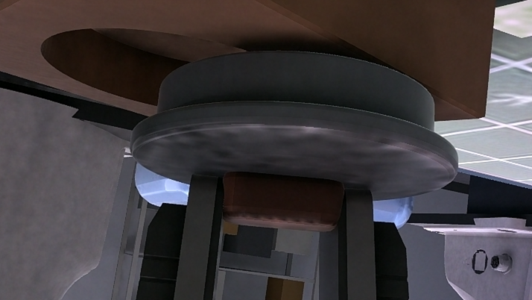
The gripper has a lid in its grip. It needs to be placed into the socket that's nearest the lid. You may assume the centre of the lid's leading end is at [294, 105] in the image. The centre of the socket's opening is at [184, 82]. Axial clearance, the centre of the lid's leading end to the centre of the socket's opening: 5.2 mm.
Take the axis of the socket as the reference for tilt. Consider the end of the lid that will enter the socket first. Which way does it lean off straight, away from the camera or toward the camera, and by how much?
Away from the camera, 5°

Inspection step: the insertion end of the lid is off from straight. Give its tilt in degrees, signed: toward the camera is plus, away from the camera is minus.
-5°

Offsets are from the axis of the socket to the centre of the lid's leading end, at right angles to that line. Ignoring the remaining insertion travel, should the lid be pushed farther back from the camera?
Yes.

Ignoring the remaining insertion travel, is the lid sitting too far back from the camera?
No.

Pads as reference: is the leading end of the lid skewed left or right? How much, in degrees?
0°
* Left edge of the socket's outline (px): [45, 60]
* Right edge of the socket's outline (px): [321, 103]
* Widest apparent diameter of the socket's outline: 286 px
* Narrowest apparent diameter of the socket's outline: 74 px
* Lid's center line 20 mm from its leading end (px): [287, 207]
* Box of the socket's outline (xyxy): [40, 28, 322, 118]
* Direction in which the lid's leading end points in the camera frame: [0.09, -0.97, 0.23]
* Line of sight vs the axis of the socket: 75°
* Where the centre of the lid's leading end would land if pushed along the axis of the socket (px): [297, 79]
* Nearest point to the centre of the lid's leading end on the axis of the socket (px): [180, 105]
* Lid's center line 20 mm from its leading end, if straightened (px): [280, 207]
